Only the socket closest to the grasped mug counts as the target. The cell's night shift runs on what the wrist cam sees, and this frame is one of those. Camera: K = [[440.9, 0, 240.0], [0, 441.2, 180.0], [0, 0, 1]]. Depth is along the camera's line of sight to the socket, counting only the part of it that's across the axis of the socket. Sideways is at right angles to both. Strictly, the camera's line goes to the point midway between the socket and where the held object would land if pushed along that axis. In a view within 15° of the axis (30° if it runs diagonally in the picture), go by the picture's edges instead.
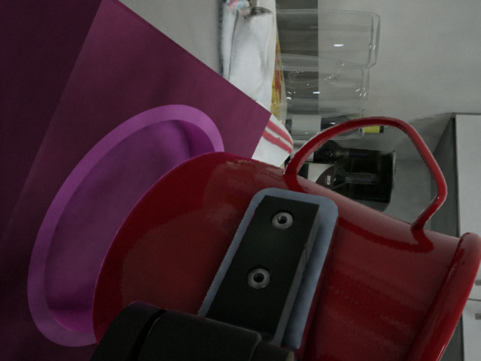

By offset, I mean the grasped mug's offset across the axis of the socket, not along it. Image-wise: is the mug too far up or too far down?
Too far down

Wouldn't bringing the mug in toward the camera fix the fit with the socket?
Yes

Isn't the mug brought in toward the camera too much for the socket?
No

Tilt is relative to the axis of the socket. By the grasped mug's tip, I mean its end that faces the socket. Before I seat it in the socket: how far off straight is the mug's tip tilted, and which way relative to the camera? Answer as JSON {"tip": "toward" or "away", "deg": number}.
{"tip": "away", "deg": 4}
